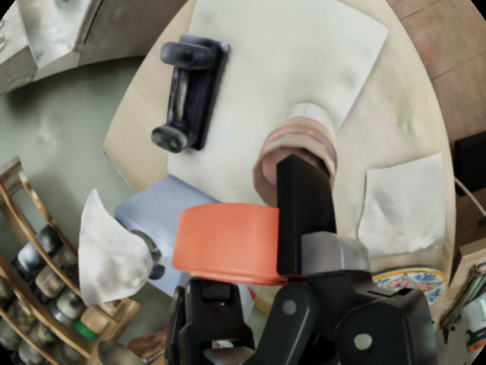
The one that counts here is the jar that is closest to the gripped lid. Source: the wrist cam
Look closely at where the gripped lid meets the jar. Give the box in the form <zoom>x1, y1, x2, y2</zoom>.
<zoom>130, 80, 390, 340</zoom>
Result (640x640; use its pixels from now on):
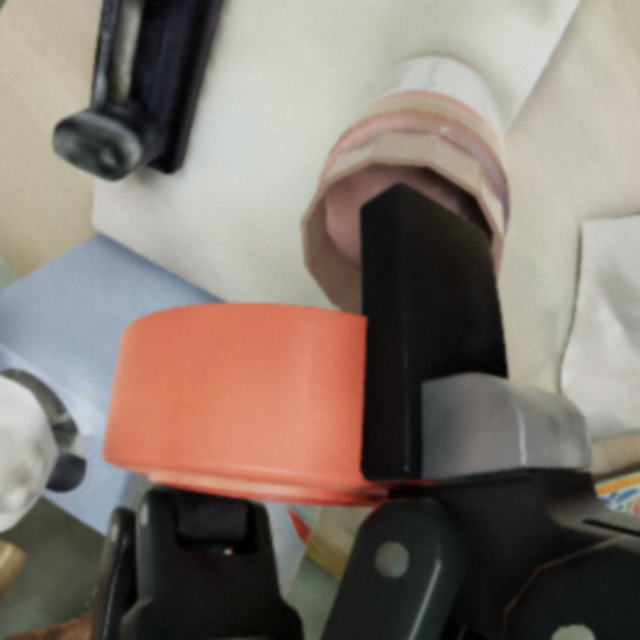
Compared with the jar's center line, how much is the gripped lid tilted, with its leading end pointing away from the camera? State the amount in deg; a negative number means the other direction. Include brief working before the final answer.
If it were straight, the gripped lid would be seen about 52° from end-on
It's seen about 74° from end-on
Its rear end leans 74 - 52 = 22° further from the camera, so its leading end points nearer to the camera
=> -22
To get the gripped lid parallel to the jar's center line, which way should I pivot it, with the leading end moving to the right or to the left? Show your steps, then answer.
Leading end at [287, 371]
20 mm back along its center line: [274, 492]
If it were straight, that would be at [238, 469]
The difference has a component of 40.5 px to the right
At about 6.75 px/mm, that's 40.5 / 6.75 = 6.0 mm
Its rear end leans asin(6.0 / 20) = 17° that way, so its leading end points to the left
=> Right
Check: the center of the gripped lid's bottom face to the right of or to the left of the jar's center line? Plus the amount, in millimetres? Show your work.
Leading end at [287, 371], jar at [399, 254]
Gap along the axis ≈ 43.7 mm
Pushed straight on, it lands at [351, 236]
Its miss has a component of 51.4 px to the left
Scale that way ≈ 4.31 px/mm
Offset = 51.4 / 4.31 = 11.9 mm
=> Left, 11.9 mm
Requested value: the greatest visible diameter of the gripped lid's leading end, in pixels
337 px
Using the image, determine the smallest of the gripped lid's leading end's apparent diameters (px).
103 px
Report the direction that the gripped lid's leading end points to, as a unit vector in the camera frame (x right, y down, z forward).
[0.10, -0.86, 0.50]
